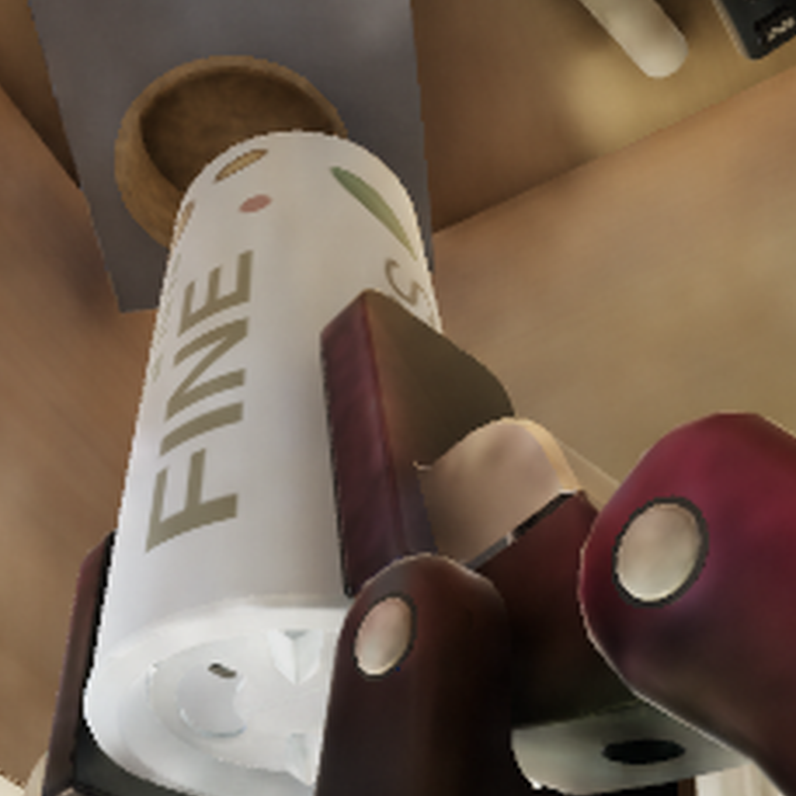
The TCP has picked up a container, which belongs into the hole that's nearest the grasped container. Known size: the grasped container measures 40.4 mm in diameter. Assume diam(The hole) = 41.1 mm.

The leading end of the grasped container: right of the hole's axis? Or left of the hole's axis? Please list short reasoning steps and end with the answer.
Leading end at (296, 236), hole at (232, 167)
Gap along the axis ≈ 23.0 mm
Pushed straight in, it lands at (294, 173)
Its miss has a component of 61.8 px right
Scale that way ≈ 5.28 px/mm
Offset = 61.8 / 5.28 = 11.7 mm
Answer: right
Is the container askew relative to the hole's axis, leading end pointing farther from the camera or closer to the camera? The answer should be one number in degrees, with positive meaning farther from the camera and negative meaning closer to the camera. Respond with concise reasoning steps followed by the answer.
If it were straight, the container would be seen about 31° from end-on
It's seen about 30° from end-on
Its tail end leans 31 - 30 = 1° closer to the camera, so its leading end points farther from the camera
Answer: 1
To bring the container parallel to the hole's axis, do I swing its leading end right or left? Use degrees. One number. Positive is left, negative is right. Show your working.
Leading end at (296, 236)
50 mm back along its center line: (299, 439)
If it were straight, that would be at (302, 446)
The difference has a component of 3.6 px left
At about 8.02 px/mm, that's 3.6 / 8.02 = 0.4 mm
Its tail end leans asin(0.4 / 50) = 0° that way
Answer: 0
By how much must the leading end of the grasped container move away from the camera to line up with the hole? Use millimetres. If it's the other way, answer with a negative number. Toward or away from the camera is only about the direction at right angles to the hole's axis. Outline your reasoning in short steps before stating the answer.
Leading end at (296, 236), hole at (232, 167)
Gap along the axis ≈ 23.0 mm
Pushed straight in, it lands at (294, 173)
Its miss has a component of 4.4 px farther from the camera
Scale that way ≈ 4.68 px/mm
Offset = 4.4 / 4.68 = 0.9 mm
Answer: -0.9
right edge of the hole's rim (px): (340, 170)
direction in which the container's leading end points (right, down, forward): [0.03, -0.55, 0.84]
